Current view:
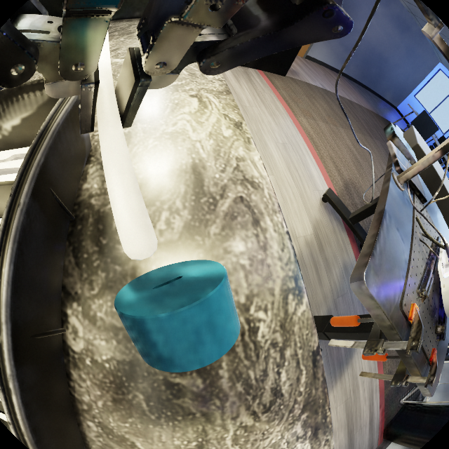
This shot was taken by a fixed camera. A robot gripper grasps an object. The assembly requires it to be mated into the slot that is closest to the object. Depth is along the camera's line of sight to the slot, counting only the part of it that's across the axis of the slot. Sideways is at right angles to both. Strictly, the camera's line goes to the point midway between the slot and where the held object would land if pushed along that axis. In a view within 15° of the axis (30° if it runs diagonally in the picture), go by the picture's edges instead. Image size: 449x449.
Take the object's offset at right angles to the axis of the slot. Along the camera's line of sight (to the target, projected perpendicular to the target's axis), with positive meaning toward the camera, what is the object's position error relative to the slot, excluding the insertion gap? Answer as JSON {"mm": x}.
{"mm": 8.0}
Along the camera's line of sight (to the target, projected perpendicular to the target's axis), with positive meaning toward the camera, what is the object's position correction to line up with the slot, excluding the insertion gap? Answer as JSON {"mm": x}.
{"mm": -8.0}
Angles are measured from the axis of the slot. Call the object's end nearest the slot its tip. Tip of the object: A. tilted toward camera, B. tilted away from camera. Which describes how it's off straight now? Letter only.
A
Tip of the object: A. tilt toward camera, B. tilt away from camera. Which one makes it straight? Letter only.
B
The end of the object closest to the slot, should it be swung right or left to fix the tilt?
It should be swung left.
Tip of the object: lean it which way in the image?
Left
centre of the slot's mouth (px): [168, 282]
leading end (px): [146, 258]
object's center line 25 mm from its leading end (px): [123, 192]
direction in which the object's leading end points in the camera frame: [0.37, 0.93, -0.02]
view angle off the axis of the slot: 68°
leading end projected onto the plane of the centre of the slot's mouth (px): [158, 294]
